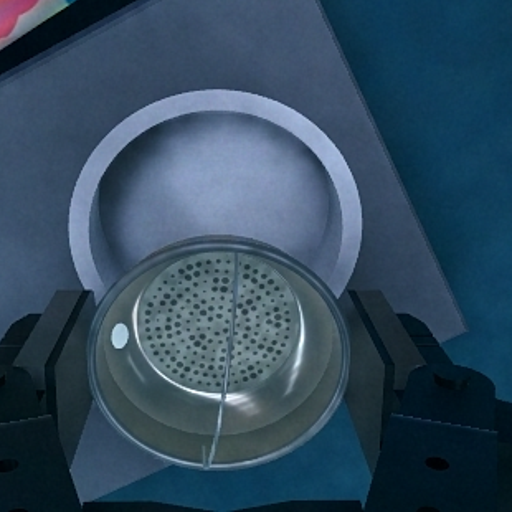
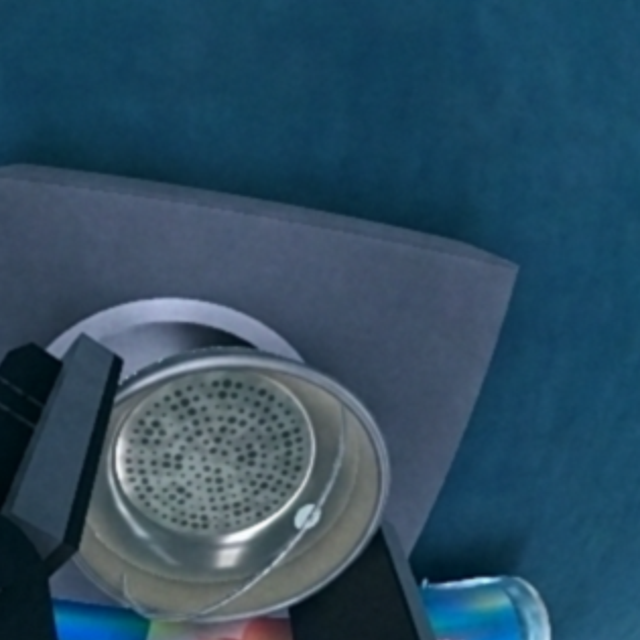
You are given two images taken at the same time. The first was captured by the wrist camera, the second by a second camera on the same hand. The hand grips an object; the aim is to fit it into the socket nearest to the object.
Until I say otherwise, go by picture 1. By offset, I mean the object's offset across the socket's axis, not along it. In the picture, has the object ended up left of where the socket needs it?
Yes
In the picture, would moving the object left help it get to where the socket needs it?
No
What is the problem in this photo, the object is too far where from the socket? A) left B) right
A
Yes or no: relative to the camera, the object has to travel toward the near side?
Yes
